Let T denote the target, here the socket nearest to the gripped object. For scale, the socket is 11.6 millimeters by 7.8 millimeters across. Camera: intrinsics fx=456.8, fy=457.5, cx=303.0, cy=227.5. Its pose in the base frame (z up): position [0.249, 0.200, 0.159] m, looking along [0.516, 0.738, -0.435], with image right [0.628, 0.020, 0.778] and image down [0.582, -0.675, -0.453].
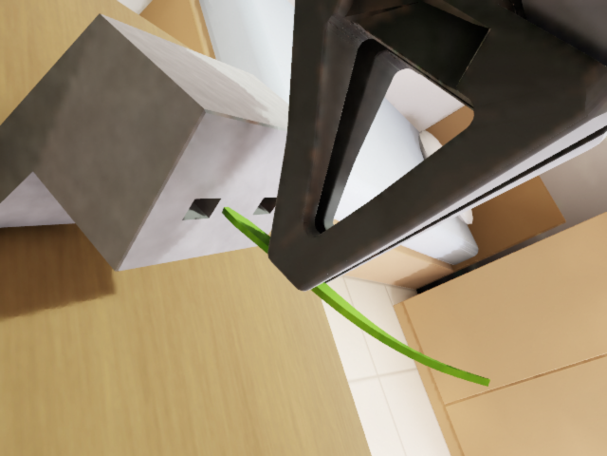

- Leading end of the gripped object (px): (224, 209)
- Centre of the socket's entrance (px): (202, 209)
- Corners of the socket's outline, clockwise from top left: (194, 198), (221, 198), (209, 218), (182, 220)
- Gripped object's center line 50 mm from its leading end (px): (358, 315)
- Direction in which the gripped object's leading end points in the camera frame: [-0.74, -0.55, 0.38]
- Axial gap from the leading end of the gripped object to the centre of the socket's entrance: 3.7 mm
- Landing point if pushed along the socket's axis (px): (217, 201)
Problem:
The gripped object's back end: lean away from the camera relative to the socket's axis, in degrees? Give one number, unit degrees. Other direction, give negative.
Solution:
-4.1
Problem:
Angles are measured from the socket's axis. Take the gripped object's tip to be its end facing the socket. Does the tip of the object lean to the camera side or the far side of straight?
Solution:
It leans to the far side, by 4.1°.
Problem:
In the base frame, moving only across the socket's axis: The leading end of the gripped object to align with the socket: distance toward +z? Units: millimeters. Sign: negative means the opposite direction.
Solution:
-2.5
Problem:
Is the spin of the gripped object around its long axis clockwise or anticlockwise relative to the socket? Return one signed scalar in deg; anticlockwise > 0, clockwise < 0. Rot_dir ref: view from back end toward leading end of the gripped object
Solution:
2.4
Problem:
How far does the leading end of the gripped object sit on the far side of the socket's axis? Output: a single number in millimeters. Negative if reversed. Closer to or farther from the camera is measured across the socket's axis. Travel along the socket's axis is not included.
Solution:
2.9
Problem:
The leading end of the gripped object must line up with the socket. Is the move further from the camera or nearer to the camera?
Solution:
Nearer
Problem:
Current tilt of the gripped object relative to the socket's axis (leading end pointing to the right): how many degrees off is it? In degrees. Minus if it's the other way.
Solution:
-5.7
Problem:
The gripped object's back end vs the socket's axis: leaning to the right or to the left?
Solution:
Right
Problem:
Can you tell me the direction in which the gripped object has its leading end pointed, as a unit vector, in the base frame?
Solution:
[-0.59, 0.64, -0.49]
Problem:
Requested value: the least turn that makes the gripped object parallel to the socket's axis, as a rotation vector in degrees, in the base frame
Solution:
[5, 5, 1]
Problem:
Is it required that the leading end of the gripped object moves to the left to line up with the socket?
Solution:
Yes
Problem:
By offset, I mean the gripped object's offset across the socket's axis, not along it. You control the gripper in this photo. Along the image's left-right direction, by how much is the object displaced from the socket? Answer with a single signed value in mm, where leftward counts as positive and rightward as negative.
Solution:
-4.5 mm
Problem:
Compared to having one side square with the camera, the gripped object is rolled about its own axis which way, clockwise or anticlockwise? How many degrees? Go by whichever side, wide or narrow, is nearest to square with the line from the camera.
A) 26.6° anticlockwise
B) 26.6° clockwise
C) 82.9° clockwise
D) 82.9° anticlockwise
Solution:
A
